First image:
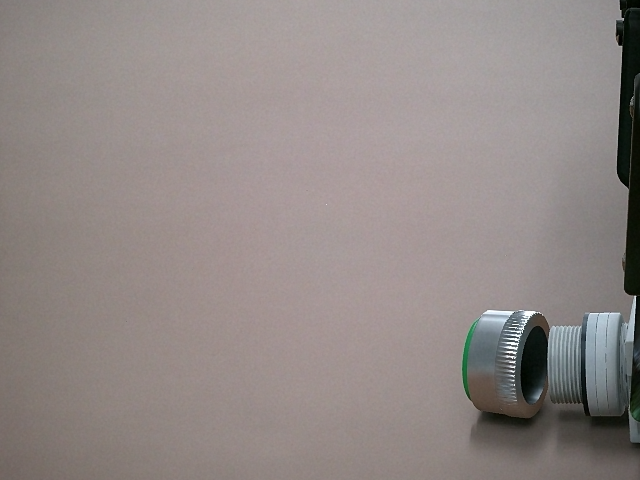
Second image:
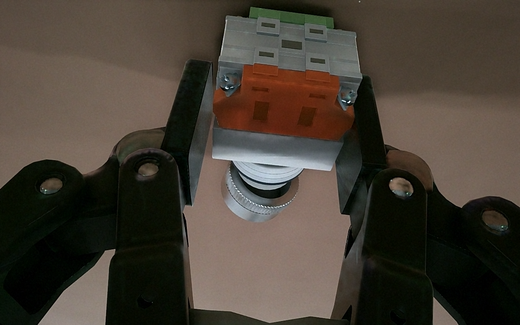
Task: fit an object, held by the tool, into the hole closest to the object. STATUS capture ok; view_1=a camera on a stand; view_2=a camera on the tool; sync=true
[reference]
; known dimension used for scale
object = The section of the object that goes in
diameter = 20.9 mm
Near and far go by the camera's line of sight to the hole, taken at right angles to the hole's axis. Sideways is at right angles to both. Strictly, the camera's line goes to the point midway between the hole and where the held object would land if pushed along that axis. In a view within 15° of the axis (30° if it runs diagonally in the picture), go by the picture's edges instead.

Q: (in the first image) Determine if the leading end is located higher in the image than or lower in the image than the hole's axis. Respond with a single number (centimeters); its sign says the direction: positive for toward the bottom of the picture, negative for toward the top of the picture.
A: -0.06
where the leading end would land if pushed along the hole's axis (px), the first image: (536, 363)
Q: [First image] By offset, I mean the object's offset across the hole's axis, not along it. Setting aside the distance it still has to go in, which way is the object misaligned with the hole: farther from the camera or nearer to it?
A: Farther
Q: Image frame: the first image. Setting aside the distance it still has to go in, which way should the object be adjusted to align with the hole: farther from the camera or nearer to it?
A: Nearer
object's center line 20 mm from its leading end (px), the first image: (627, 364)
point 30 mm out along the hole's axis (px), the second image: (298, 125)
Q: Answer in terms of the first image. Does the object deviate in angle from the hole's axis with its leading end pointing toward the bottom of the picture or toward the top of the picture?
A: down
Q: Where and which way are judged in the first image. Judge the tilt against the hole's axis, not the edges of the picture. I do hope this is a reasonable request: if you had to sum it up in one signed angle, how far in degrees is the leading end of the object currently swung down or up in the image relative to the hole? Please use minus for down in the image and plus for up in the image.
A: -6.2°
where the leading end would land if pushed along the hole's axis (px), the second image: (261, 172)
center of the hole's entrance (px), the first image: (534, 365)
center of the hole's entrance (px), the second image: (265, 173)
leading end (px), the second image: (265, 166)
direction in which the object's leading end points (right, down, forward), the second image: [-0.11, 0.57, 0.81]
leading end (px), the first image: (552, 364)
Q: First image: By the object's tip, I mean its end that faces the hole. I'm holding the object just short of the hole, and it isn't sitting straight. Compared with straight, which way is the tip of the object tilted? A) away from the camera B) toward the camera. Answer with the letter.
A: B
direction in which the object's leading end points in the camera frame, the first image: [-0.98, 0.02, 0.22]
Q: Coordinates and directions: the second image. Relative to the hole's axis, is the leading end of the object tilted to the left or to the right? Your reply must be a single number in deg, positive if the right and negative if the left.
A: +12.1
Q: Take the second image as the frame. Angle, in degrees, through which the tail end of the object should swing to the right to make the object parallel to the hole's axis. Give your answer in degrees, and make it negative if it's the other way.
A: +12.1
